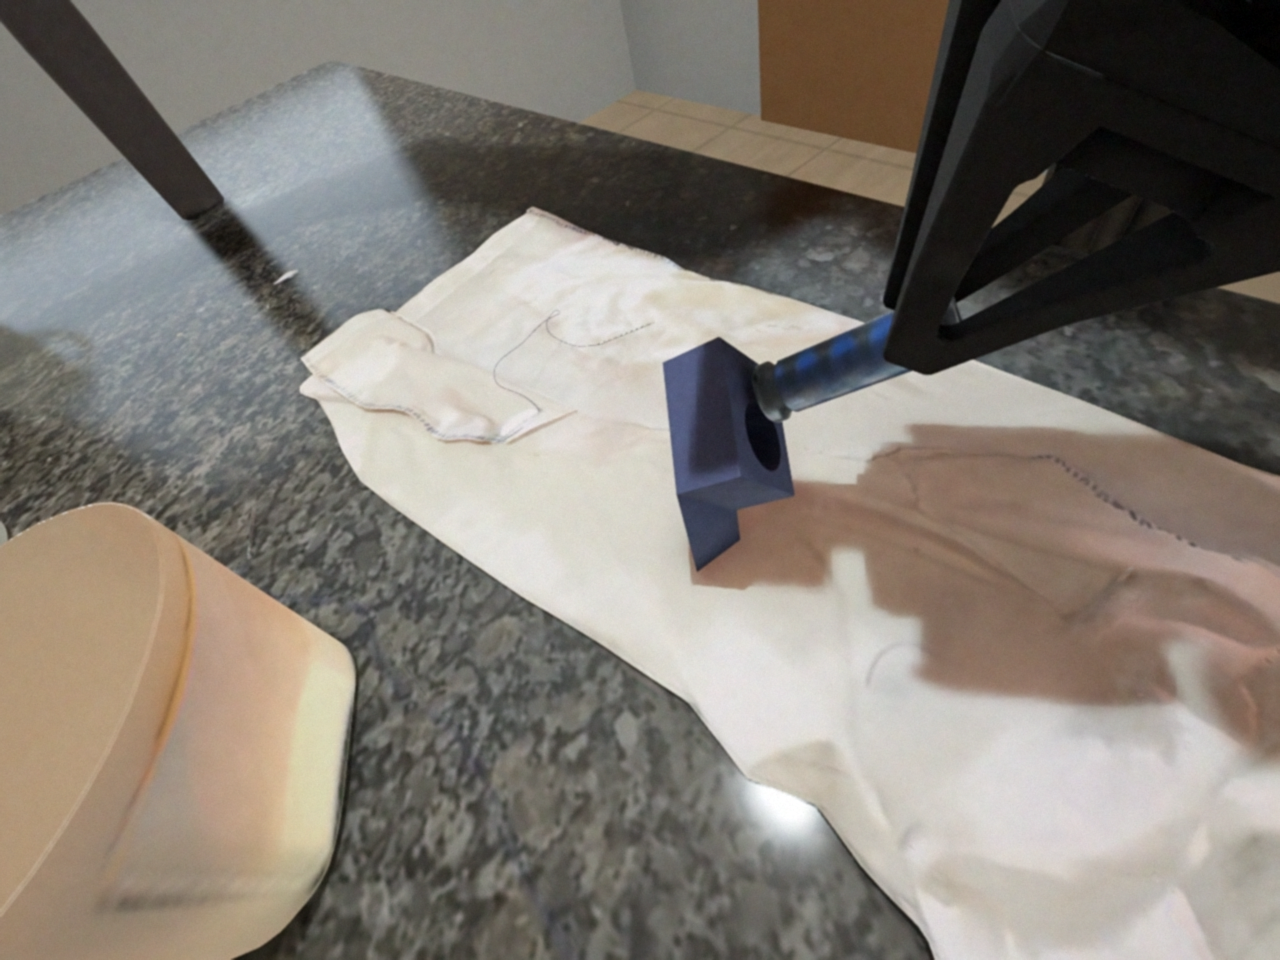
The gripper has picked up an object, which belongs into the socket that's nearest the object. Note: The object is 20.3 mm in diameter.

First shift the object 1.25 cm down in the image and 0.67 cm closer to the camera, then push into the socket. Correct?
Yes. It's already straight, so go ahead.
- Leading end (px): (766, 394)
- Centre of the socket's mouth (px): (763, 435)
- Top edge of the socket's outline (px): (751, 400)
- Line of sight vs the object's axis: 68.7 deg
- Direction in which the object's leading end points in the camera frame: [-0.76, 0.26, 0.59]
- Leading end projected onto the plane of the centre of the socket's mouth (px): (759, 397)
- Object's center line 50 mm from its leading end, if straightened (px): (928, 335)
